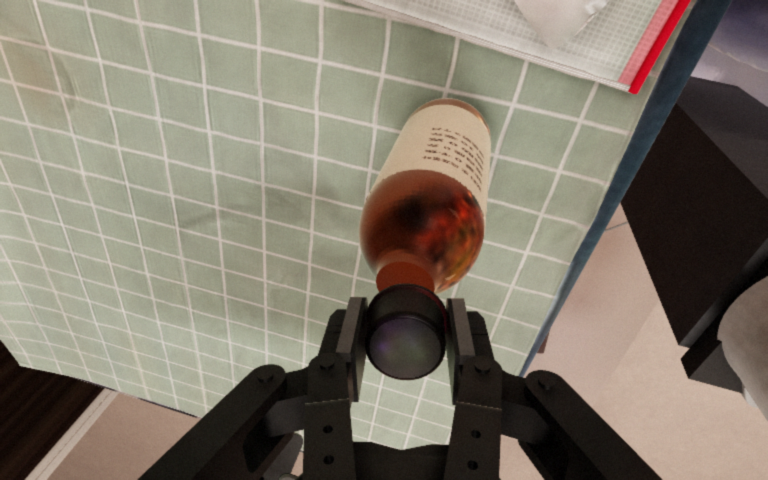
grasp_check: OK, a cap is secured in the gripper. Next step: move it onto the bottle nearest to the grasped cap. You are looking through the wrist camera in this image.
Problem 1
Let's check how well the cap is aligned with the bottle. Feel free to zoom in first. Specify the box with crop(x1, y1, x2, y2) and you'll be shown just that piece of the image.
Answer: crop(290, 200, 480, 390)
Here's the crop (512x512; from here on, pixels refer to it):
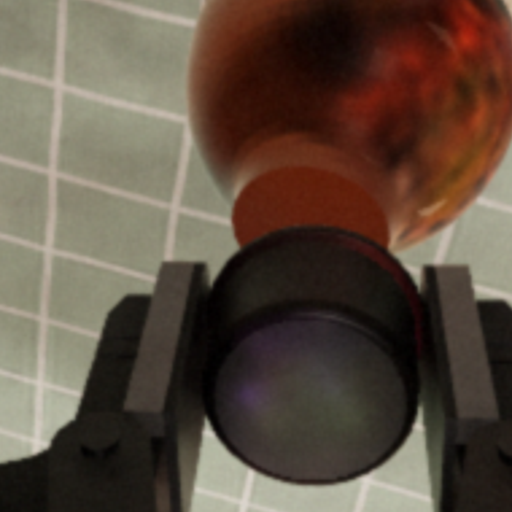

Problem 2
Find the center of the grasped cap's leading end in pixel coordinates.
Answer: (315, 321)

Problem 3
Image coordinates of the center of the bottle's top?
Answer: (309, 230)

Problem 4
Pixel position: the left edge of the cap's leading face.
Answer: (208, 296)

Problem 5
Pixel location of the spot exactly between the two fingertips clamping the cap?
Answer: (313, 337)

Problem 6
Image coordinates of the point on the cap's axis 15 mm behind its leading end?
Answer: (311, 377)

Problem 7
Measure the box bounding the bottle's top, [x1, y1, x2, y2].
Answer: [230, 166, 389, 291]

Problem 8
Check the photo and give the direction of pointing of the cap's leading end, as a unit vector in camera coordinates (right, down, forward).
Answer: [0.08, -0.37, 0.93]

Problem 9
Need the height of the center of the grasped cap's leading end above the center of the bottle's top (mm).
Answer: 16.7

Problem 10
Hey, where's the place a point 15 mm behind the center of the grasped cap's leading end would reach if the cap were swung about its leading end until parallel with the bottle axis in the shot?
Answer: (296, 394)

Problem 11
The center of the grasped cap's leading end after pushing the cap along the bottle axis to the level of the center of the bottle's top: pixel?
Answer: (333, 250)

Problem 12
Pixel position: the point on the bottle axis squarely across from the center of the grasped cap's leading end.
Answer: (289, 300)

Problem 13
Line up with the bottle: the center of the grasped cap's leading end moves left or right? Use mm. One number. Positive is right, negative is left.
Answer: -4.5

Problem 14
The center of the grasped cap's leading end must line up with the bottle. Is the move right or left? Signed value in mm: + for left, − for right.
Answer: +4.5

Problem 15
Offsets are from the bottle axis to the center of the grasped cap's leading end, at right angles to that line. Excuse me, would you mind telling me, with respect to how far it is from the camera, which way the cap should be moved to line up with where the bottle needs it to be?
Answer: Nearer the camera

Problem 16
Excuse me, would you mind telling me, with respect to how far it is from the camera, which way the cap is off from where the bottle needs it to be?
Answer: Too far from the camera

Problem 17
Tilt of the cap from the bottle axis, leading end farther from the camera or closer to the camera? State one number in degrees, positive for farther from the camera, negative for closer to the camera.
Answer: +14

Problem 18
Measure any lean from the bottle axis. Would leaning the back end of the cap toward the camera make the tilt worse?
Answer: Yes
